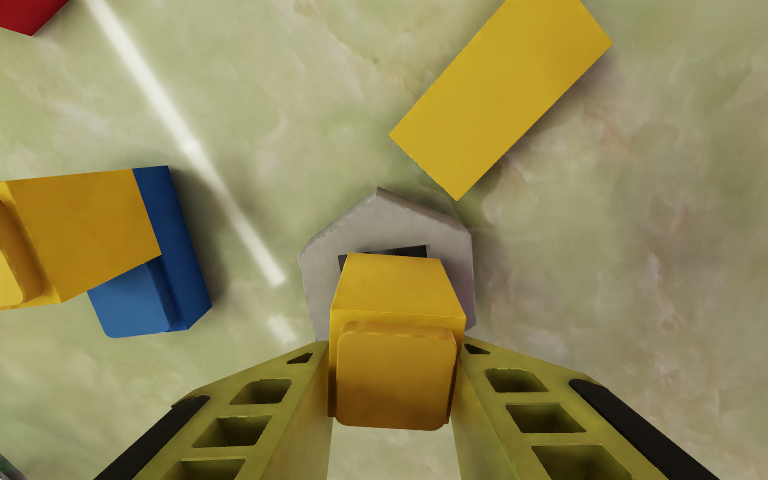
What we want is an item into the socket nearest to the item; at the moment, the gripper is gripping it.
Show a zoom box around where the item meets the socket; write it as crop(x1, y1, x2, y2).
crop(300, 210, 510, 420)
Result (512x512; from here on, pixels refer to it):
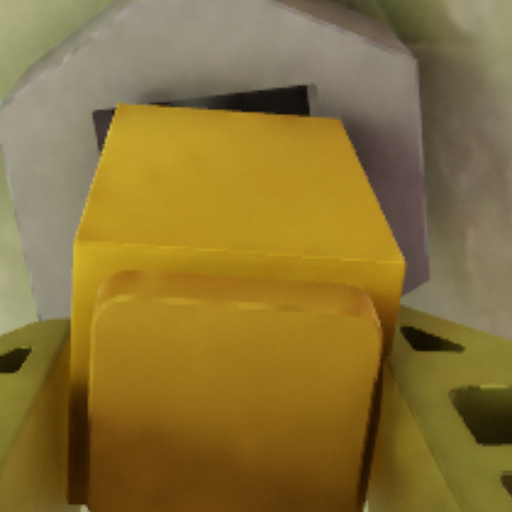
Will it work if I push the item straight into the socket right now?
No. Roll the item 12 deg anticlockwise, as seen from its back end. Then slide it straight in.
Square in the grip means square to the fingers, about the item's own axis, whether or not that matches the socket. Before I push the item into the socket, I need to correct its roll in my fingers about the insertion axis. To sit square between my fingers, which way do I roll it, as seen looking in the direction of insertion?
Counterclockwise
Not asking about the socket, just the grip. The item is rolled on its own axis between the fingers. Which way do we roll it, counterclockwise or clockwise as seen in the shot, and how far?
Counterclockwise, 7°
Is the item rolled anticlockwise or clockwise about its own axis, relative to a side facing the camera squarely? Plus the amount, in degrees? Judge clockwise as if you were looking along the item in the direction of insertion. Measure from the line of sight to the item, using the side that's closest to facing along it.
clockwise, 7 deg
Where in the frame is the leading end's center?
[220, 211]
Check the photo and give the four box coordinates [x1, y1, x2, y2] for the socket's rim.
[91, 83, 335, 306]
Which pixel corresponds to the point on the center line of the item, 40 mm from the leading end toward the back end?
[227, 402]
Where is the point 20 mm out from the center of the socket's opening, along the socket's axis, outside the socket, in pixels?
[218, 269]
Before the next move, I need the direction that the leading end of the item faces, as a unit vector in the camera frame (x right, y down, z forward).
[0.00, -0.30, 0.95]
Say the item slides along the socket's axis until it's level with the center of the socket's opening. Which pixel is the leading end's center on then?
[220, 201]
